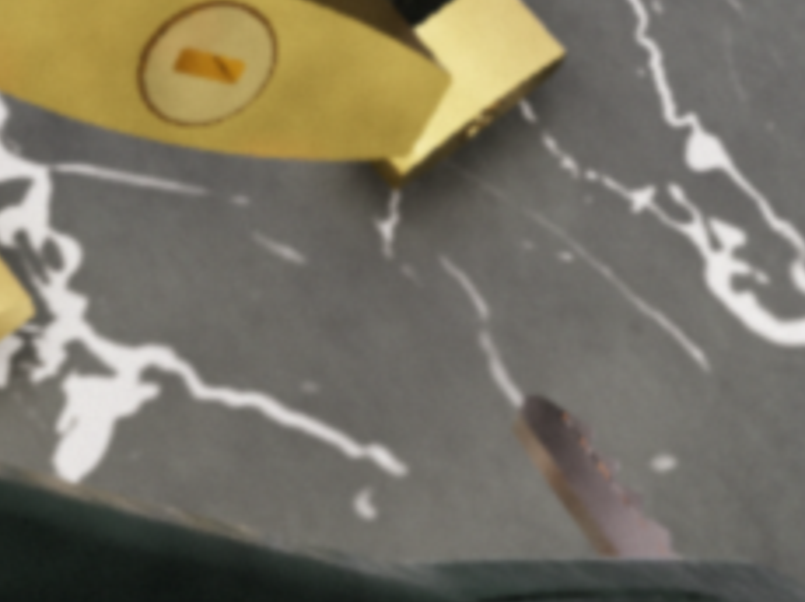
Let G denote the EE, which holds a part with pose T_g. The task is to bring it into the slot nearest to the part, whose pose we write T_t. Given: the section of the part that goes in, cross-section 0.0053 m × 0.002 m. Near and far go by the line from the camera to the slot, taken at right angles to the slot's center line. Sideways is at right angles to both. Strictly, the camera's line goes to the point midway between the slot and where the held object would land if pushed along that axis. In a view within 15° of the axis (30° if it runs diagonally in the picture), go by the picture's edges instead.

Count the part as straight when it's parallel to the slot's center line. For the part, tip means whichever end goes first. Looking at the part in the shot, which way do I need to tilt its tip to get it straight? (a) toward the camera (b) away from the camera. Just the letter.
a
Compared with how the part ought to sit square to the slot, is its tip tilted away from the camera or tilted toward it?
Away from the camera
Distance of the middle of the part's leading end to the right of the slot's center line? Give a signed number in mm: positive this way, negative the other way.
4
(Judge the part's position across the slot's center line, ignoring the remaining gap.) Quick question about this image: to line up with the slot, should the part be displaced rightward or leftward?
It should be displaced leftward.
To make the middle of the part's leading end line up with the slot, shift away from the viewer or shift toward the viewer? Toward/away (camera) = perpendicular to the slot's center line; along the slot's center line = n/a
toward
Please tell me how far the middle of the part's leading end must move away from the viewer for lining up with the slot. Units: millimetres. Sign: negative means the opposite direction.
-4
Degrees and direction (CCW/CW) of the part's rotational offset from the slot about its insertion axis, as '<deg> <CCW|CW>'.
14 CCW
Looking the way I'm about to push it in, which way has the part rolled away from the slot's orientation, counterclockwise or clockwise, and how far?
Counterclockwise, 14°.
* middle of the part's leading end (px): (526, 404)
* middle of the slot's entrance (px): (209, 66)
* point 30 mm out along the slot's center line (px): (374, 294)
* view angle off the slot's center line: 41 degrees
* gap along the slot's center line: 43 mm
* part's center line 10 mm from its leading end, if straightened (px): (599, 500)
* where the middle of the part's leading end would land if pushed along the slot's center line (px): (273, 69)
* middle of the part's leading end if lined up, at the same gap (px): (458, 409)
